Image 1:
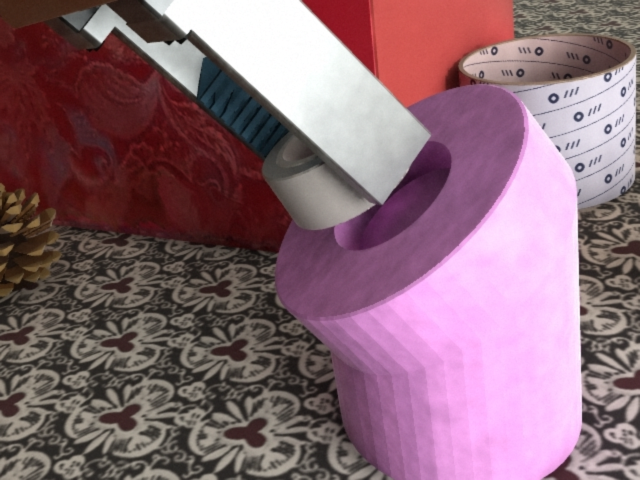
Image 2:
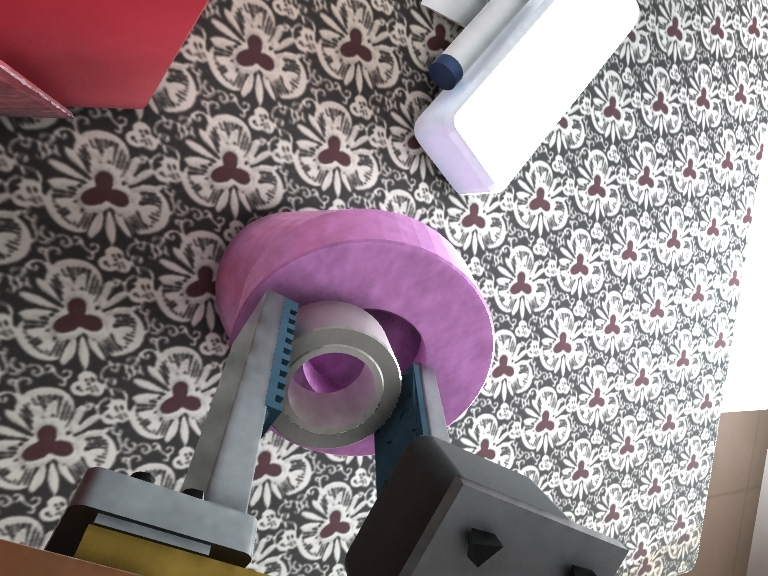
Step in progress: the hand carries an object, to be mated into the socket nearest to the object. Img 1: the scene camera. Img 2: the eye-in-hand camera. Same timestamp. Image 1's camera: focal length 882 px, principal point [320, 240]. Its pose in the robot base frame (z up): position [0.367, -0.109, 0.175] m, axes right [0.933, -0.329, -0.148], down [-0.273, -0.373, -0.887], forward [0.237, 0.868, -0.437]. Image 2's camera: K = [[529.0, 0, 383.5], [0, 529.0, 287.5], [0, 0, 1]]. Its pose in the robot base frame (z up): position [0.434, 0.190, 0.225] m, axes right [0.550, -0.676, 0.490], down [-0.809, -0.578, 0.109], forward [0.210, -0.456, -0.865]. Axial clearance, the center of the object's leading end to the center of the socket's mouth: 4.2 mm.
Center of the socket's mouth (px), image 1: [390, 194]
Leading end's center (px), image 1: [353, 185]
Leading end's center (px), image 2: [326, 359]
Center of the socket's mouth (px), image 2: [365, 361]
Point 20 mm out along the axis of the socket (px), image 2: [369, 403]
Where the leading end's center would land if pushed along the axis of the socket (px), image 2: [326, 351]
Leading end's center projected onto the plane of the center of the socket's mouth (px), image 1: [362, 195]

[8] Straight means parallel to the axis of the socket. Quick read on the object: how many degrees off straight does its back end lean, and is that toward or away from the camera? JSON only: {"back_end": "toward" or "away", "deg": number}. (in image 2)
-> {"back_end": "toward", "deg": 7.6}

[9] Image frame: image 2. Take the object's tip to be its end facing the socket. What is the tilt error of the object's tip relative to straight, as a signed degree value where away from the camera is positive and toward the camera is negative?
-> +7.6°

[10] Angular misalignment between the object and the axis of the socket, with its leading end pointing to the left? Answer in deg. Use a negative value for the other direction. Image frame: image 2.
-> 5.2

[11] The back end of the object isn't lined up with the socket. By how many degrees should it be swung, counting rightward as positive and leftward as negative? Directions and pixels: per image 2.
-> -5.2°

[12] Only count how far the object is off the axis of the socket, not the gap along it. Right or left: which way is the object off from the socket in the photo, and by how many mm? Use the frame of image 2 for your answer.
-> Left, 12.0 mm

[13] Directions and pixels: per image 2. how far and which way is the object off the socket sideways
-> 12.0 mm left

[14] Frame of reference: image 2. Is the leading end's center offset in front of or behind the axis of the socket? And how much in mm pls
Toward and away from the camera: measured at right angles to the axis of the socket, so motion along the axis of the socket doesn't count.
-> In front, 5.1 mm

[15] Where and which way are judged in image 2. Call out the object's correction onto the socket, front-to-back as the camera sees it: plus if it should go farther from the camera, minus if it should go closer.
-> +5.1 mm

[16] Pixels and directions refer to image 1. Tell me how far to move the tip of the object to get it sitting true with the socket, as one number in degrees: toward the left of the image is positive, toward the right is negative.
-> -8.8°

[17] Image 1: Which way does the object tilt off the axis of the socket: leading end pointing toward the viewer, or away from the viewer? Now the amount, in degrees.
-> Toward, 2.7°

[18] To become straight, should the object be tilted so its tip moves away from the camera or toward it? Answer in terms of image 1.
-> It should be tilted so its tip moves away from the camera.
